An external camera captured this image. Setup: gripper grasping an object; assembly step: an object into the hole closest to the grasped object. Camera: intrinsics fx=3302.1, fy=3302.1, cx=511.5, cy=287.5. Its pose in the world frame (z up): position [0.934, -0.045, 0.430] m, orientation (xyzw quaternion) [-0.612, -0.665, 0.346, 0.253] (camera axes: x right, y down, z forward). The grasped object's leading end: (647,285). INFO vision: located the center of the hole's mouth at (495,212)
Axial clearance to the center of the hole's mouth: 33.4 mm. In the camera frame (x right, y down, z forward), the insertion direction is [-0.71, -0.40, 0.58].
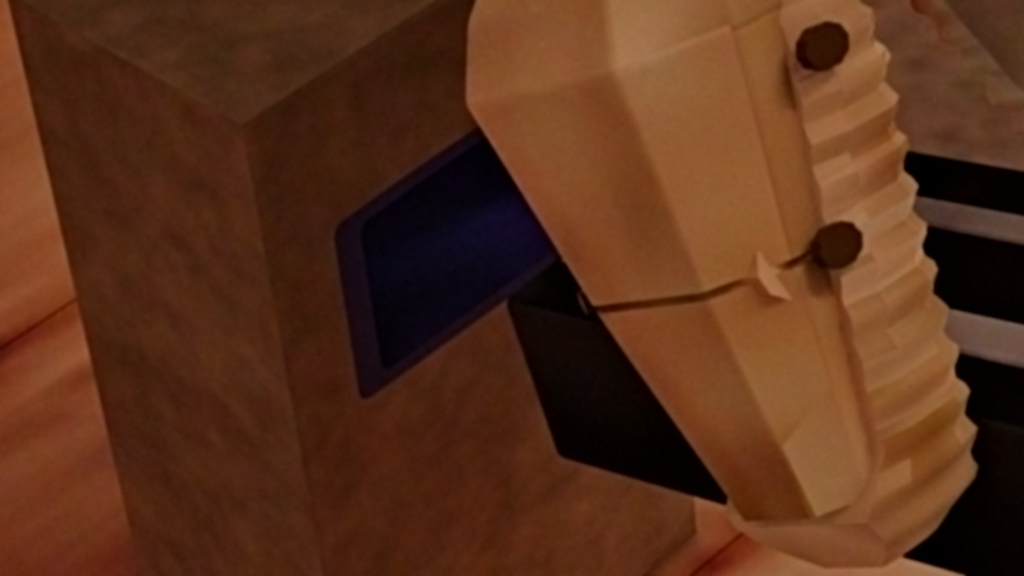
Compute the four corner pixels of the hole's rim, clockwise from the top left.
(358,223), (607,54), (620,203), (382,373)
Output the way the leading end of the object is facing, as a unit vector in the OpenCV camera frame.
[-0.67, -0.16, 0.72]
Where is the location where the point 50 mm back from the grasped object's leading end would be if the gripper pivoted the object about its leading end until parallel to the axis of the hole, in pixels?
(896,422)
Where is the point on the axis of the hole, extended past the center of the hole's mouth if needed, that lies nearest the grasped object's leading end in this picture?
(647,296)
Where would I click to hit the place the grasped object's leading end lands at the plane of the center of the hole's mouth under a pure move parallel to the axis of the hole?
(495,202)
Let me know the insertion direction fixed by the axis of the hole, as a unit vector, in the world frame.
[-0.61, -0.79, 0.00]
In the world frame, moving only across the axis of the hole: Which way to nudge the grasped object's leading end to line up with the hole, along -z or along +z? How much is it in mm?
-z, 2 mm
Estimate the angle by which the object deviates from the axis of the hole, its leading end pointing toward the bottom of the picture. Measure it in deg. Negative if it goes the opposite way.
+11
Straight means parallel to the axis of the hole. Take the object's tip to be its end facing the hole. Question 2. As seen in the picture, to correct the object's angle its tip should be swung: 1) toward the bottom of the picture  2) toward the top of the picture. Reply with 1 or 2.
2
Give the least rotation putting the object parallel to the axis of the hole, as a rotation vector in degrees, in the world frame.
[-12, 10, -1]
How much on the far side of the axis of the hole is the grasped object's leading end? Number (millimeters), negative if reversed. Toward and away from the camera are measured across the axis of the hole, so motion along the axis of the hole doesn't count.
-1
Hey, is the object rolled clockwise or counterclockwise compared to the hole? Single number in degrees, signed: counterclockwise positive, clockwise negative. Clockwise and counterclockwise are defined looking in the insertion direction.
+1
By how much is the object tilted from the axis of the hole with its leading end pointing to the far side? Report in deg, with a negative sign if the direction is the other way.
+11
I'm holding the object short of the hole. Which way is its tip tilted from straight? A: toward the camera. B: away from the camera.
B
